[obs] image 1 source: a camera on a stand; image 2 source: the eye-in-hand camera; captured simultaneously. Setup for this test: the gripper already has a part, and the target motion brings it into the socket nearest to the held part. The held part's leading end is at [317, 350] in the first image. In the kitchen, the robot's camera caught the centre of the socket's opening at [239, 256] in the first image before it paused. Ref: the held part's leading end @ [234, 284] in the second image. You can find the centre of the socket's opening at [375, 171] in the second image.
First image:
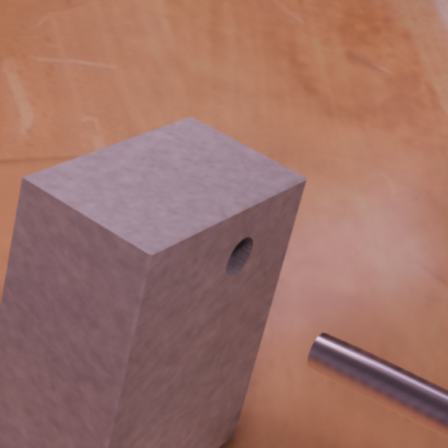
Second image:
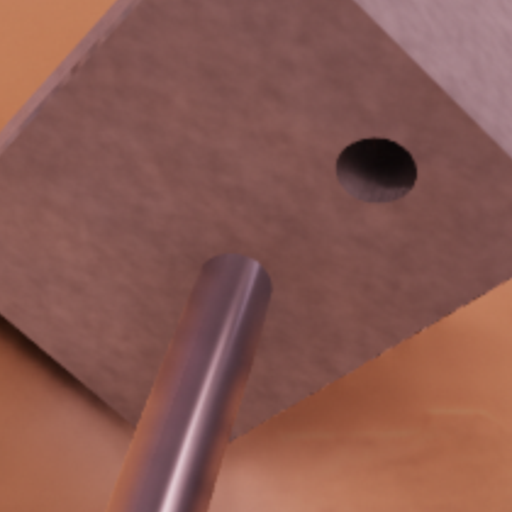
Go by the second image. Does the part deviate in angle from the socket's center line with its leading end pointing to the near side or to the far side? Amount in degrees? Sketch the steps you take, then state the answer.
If it were straight, the part would be seen about 41° from end-on
It's seen about 37° from end-on
Its tail end leans 41 - 37 = 4° to the near side, so its leading end points to the far side
Answer: 4° to the far side
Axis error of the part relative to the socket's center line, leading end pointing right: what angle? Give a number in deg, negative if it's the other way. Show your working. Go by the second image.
Leading end at [234, 284]
30 mm back along its center line: [171, 489]
If it were straight, that would be at [137, 493]
The difference has a component of 30.6 px right
At about 11.68 px/mm, that's 30.6 / 11.68 = 2.6 mm
Its tail end leans asin(2.6 / 30) = 5° that way, so its leading end points left
Answer: -5
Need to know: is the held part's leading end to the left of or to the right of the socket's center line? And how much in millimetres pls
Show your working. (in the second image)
Leading end at [234, 284], socket at [375, 171]
Gap along the axis ≈ 27.0 mm
Pushed straight in, it lands at [298, 145]
Its miss has a component of 81.1 px left
Scale that way ≈ 8.63 px/mm
Offset = 81.1 / 8.63 = 9.4 mm
Answer: 9.4 mm left
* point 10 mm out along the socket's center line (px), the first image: [277, 278]
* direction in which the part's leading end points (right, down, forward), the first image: [-0.85, -0.32, 0.43]
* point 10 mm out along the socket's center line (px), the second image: [357, 220]
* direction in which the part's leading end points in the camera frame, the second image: [0.28, -0.65, 0.70]
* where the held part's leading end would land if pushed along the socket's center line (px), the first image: [212, 287]
